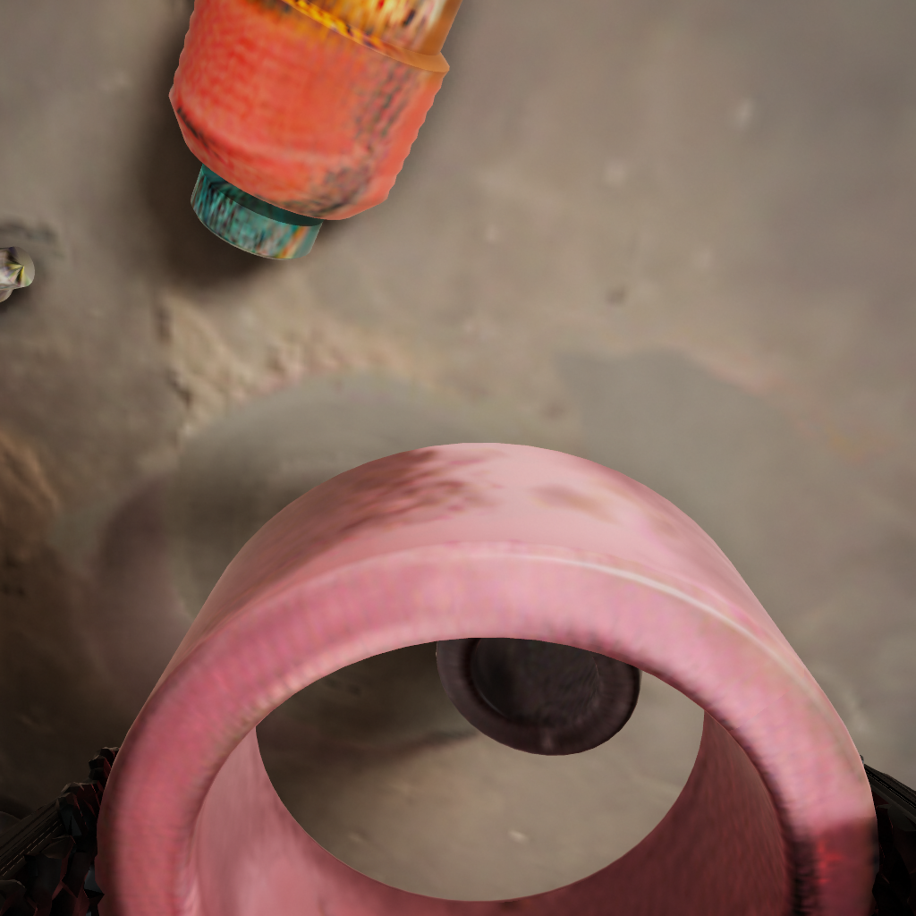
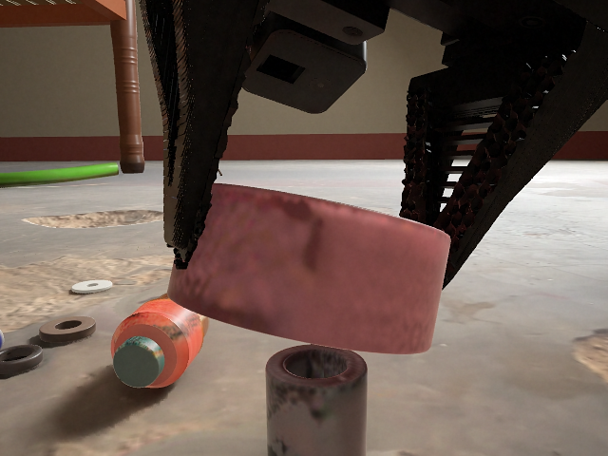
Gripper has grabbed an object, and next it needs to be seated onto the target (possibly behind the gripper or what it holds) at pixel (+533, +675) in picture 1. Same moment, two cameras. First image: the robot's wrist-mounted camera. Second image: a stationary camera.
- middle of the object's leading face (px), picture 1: x=479, y=718
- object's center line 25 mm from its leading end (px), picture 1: x=485, y=876
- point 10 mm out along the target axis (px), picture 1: x=517, y=725
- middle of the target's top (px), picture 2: x=316, y=362
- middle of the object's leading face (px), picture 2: x=298, y=318
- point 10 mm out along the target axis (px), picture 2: x=316, y=327
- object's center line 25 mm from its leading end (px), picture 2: x=316, y=227
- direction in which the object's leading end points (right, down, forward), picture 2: [-0.20, 0.98, -0.05]
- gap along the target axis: 13 mm
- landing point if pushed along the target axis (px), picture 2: x=298, y=362
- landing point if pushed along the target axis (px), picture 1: x=502, y=656
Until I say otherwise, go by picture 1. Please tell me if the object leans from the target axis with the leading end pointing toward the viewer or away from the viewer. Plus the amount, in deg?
away, 10°
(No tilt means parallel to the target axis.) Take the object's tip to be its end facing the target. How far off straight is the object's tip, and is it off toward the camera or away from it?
10°, away from the camera
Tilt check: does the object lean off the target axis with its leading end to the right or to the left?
left
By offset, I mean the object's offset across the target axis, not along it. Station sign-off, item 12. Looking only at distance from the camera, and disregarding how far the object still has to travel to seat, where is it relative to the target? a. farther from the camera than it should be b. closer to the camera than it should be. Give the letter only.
b
